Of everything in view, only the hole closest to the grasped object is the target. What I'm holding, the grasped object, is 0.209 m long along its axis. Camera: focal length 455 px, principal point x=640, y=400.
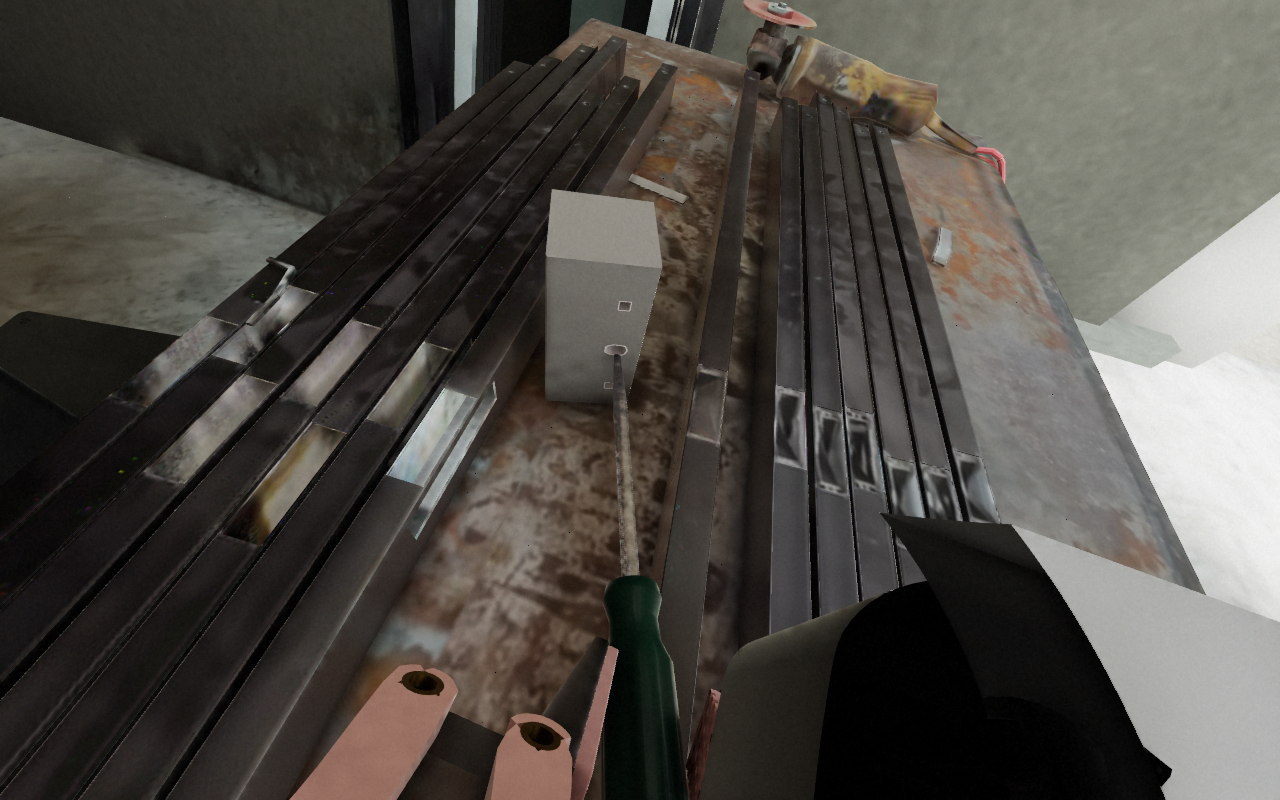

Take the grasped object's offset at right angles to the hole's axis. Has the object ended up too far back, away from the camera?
Yes

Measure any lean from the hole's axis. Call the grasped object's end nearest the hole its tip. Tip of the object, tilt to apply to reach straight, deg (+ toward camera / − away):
13°
